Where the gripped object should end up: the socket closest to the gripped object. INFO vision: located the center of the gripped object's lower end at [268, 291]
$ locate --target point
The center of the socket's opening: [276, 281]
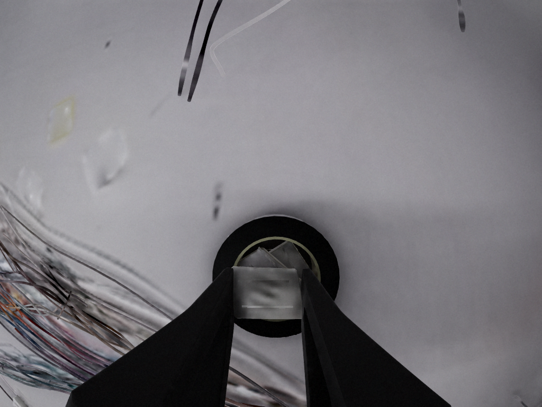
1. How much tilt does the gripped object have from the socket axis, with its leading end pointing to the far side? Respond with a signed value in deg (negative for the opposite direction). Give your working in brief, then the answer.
Leading end at [268, 291]
10 mm back along its center line: [267, 293]
If it were straight, that would be at [267, 299]
The difference has a component of 5.7 px to the near side
At about 2.45 px/mm, that's 5.7 / 2.45 = 2.3 mm
Its rear end leans asin(2.3 / 10) = 13° that way, so its leading end points to the far side
=> 13

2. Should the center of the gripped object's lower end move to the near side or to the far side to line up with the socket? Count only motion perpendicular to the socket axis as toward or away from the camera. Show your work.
Leading end at [268, 291], socket at [276, 281]
Gap along the axis ≈ 7.7 mm
Pushed straight in, it lands at [268, 286]
Its miss has a component of 5.4 px to the far side
Scale that way ≈ 2.15 px/mm
Offset = 5.4 / 2.15 = 2.5 mm
=> near side

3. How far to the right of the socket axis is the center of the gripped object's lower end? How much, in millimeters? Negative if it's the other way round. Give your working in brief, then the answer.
Leading end at [268, 291], socket at [276, 281]
Gap along the axis ≈ 7.7 mm
Pushed straight in, it lands at [268, 286]
Its miss has a component of 6.9 px left
Scale that way ≈ 2.28 px/mm
Offset = 6.9 / 2.28 = 3.0 mm
=> -3.0
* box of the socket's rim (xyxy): [234, 239, 318, 318]
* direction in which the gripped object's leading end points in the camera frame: [0.03, 0.23, 0.97]
